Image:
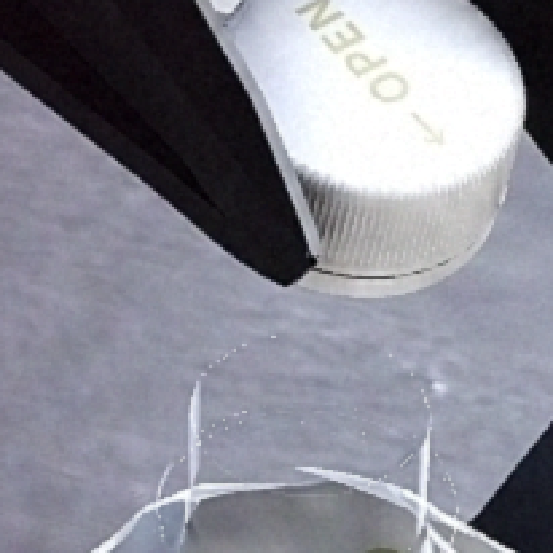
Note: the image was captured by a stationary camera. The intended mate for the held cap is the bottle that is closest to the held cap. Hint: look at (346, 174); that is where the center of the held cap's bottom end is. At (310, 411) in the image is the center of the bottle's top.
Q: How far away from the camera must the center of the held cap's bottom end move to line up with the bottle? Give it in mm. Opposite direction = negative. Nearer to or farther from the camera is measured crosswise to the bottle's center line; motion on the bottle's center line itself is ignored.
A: 0.6
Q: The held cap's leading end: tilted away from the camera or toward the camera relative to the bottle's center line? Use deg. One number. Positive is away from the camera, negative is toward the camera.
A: 11
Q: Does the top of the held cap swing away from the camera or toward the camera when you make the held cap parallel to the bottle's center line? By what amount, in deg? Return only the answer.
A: 11° away
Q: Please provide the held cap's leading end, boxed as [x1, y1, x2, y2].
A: [193, 55, 498, 298]
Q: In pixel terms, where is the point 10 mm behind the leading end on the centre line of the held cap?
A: (363, 109)
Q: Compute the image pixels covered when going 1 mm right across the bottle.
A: 9.8
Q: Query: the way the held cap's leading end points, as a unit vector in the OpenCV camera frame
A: [-0.22, 0.54, 0.81]
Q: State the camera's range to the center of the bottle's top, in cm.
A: 46.1 cm
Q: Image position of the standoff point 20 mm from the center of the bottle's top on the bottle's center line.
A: (314, 263)
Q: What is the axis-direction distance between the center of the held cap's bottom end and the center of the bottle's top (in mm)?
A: 31.9
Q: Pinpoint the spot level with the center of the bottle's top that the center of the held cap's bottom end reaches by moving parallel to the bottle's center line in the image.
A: (337, 416)
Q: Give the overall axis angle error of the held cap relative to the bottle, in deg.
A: 14
